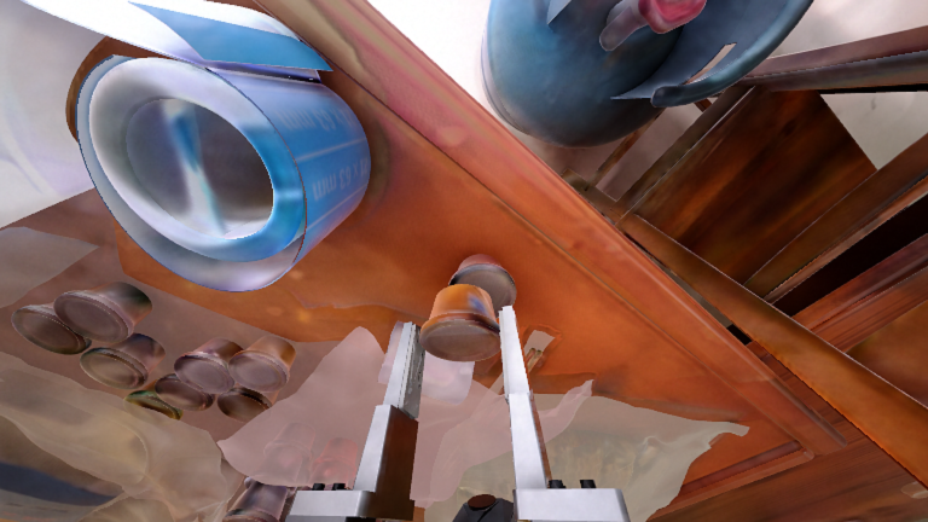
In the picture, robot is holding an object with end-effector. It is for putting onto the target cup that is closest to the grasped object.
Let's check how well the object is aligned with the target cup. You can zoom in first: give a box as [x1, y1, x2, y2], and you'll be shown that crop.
[380, 220, 560, 400]
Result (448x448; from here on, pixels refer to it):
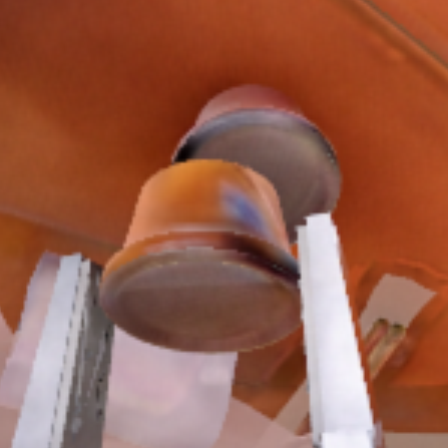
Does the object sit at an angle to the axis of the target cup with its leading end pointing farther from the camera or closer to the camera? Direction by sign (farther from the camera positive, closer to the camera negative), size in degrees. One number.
-17
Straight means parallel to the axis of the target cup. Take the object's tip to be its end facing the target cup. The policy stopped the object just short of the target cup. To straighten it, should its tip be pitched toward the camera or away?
Its tip should be pitched away from the camera.
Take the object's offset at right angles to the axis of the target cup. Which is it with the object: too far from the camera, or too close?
Too close to the camera, 6.2 mm.
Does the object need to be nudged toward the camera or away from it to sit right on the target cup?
Away from it
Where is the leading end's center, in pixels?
[209, 200]
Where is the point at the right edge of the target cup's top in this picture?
[342, 188]
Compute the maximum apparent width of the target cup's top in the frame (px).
173
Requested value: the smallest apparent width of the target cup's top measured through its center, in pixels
140
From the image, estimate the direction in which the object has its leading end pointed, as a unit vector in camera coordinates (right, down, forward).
[0.03, -0.72, 0.69]
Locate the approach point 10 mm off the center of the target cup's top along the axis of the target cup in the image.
[256, 215]
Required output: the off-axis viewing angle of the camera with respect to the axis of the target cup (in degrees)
36
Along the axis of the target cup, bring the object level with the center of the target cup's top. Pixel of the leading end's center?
[210, 168]
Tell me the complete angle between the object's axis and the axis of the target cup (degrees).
17
